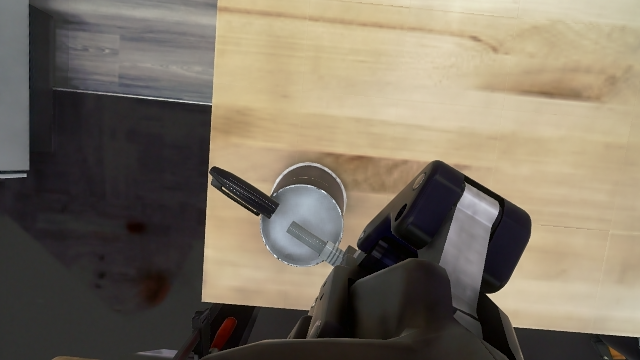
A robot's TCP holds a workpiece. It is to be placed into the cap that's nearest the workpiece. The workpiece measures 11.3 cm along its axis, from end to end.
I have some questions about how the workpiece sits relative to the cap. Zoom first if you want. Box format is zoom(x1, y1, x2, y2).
zoom(250, 190, 350, 290)
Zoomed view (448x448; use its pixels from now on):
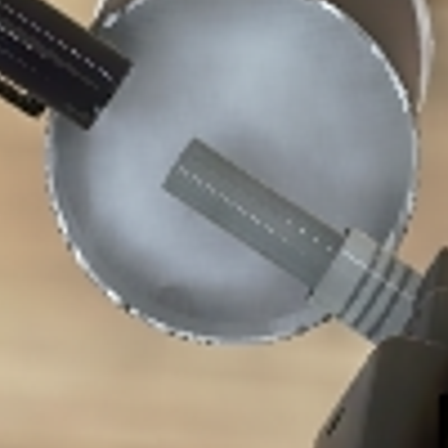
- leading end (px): x=178, y=162
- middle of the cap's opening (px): x=111, y=96
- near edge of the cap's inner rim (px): x=110, y=96
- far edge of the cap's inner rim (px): x=111, y=97
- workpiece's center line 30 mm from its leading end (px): x=348, y=275
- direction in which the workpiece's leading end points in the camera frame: [-0.84, -0.54, 0.09]
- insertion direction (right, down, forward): [-0.82, -0.57, -0.06]
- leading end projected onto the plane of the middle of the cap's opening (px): x=100, y=110

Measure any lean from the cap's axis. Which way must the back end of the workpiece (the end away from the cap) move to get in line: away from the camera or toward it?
Away from the camera

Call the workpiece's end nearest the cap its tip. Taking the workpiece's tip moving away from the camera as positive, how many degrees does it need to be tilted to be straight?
-9°

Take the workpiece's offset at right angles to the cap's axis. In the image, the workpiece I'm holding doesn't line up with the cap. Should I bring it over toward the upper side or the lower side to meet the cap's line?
upper

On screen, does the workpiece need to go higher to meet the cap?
Yes
